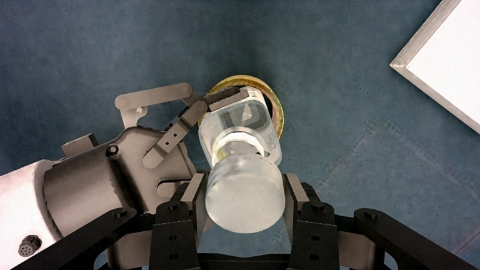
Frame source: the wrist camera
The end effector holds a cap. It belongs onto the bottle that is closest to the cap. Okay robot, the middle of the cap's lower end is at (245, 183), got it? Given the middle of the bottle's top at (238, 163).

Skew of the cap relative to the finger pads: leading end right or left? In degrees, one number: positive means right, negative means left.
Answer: 0
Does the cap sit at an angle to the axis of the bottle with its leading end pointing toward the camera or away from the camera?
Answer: toward
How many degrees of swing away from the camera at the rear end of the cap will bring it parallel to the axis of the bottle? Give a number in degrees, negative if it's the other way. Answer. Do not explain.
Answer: -14
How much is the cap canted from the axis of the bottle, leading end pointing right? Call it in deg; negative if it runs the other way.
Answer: -1
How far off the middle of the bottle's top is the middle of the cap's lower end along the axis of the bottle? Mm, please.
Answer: 29 mm
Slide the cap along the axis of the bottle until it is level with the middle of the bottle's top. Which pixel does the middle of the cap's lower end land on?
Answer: (245, 164)
